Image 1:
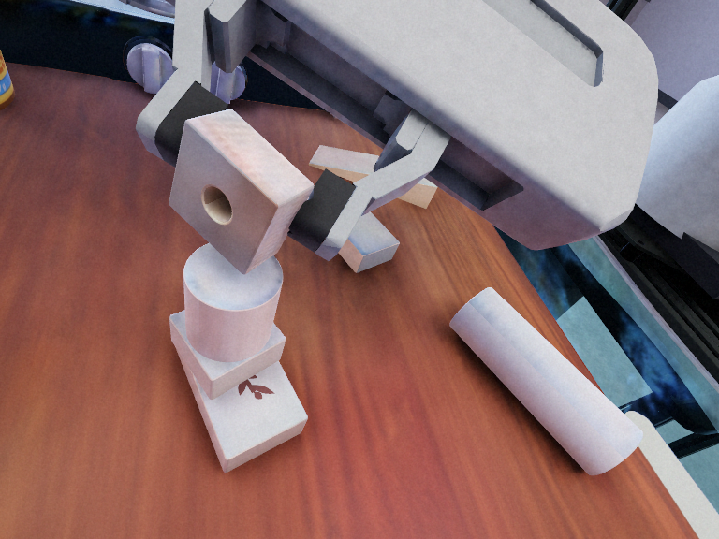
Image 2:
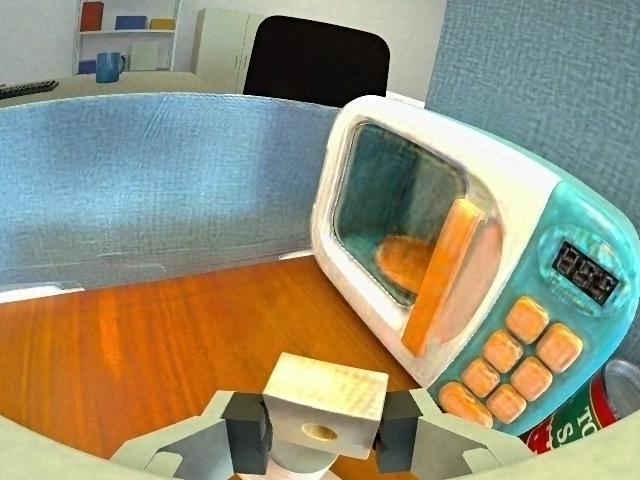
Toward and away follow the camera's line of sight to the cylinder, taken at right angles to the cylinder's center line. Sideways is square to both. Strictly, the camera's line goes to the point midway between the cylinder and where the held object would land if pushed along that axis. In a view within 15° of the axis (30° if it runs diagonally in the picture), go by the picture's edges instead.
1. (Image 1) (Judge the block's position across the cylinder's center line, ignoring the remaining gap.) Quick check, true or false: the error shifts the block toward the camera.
False

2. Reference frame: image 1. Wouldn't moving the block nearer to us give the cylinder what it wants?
Yes

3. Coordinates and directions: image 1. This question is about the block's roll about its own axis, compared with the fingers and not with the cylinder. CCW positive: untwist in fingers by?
+16°

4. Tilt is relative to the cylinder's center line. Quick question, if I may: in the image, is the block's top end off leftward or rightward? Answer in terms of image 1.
It is off 11° rightward.

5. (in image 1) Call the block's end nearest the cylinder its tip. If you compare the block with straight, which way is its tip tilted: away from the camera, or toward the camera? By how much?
Away from the camera, 6 degrees

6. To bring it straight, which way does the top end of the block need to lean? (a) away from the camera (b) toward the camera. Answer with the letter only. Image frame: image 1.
a

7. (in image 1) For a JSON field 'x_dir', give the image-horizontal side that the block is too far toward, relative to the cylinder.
left

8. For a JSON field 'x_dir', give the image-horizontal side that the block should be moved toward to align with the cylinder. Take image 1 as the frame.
right
